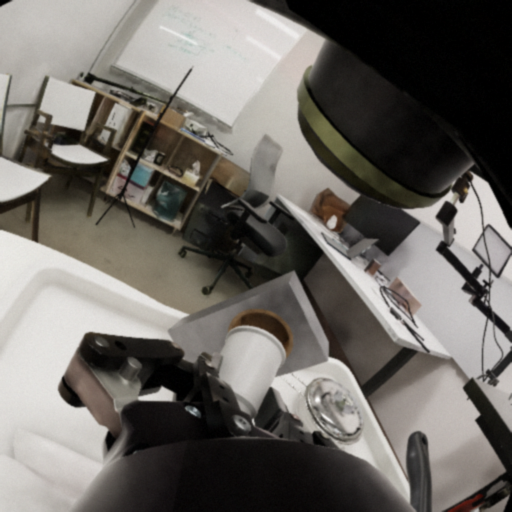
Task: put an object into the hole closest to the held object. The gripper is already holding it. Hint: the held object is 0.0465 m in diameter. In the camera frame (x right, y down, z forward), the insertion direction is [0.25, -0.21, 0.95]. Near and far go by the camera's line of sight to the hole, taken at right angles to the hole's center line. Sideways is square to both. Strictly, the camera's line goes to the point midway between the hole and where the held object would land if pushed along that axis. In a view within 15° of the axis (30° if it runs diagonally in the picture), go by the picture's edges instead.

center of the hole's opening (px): (259, 339)
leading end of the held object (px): (255, 349)
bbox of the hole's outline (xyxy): [231, 312, 289, 363]
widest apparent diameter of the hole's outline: 59 px
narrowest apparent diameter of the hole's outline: 49 px
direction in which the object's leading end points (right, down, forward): [0.34, -0.44, 0.83]
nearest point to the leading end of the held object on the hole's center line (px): (253, 351)
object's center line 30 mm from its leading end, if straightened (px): (243, 372)
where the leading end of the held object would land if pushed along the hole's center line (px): (261, 336)
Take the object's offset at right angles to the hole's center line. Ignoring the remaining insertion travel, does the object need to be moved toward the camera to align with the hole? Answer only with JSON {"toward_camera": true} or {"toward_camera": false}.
{"toward_camera": false}
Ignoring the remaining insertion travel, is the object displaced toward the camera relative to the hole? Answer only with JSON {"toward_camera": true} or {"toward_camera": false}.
{"toward_camera": true}
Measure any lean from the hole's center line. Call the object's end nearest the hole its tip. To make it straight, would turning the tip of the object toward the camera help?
No
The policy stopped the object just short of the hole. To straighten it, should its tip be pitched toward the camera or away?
Its tip should be pitched away from the camera.
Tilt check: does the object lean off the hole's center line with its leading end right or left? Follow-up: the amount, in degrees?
right, 0.4°
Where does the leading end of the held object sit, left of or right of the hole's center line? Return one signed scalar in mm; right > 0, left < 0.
0.3
